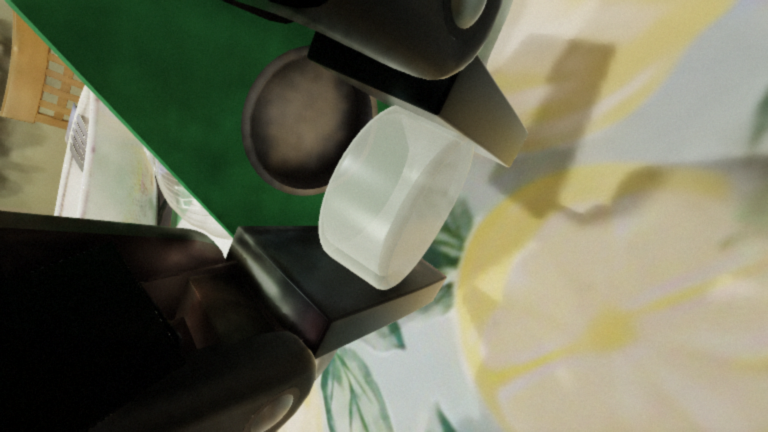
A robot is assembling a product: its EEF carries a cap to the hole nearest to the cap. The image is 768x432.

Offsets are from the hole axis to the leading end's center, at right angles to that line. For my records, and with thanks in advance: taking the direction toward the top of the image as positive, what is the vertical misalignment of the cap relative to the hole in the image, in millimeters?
-3.4 mm
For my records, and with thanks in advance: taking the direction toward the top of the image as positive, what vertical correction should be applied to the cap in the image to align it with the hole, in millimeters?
+3.4 mm
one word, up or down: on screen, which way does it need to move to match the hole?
up
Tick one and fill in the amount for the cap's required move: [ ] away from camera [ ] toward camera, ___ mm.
Away from camera, 3.5 mm
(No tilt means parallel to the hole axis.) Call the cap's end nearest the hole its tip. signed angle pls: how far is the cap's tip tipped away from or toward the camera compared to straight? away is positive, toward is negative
-22°
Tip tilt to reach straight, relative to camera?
22° away from the camera.
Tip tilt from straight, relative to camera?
22° toward the camera.
